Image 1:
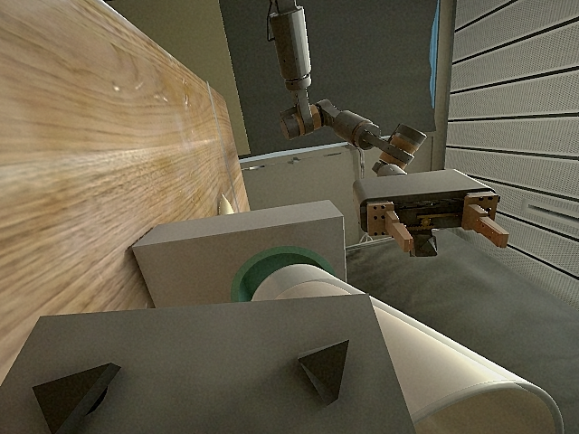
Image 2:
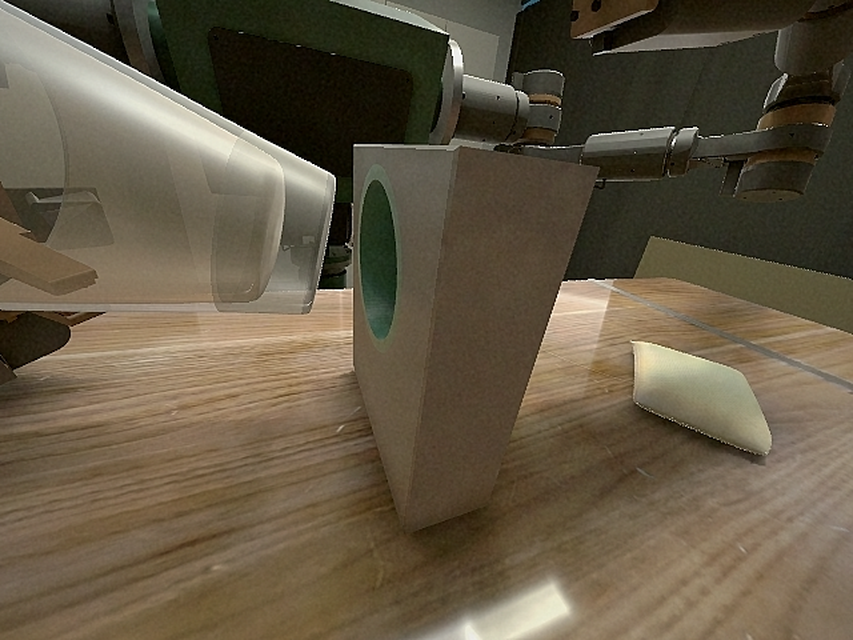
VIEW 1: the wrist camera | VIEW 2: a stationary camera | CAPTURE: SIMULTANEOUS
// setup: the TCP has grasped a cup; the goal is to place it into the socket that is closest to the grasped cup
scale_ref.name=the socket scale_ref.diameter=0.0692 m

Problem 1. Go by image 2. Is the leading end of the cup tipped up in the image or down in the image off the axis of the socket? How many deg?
14 deg down
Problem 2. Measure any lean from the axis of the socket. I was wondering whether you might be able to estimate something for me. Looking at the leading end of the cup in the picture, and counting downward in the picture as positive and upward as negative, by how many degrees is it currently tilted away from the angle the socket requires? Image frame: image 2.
+14°
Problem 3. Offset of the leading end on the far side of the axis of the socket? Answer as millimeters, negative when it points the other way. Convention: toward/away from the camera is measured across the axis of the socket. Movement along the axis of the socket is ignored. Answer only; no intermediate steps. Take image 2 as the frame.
5.1
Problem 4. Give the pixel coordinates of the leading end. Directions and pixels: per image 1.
x=294, y=305
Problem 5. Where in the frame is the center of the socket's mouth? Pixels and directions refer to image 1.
x=285, y=294
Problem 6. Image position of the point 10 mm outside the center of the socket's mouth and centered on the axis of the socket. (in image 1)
x=286, y=303
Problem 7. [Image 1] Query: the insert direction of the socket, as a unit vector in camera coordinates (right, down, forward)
[-0.09, -0.34, 0.94]
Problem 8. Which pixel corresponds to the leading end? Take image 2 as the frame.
x=322, y=247
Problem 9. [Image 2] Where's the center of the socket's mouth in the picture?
x=374, y=263
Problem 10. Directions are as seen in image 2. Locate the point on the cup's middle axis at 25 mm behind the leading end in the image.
x=257, y=231
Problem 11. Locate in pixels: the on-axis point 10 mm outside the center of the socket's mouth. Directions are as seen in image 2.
x=351, y=263
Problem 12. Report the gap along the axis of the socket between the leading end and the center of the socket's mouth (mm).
21.5
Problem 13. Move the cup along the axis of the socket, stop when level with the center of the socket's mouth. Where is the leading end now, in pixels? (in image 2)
x=371, y=248
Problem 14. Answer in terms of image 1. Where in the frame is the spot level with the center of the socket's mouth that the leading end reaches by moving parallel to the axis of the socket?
x=291, y=285
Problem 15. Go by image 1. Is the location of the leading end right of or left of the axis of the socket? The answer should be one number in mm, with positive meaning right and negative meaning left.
5.1
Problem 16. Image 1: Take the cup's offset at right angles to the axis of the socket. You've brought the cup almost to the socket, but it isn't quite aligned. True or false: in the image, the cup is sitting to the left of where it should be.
False
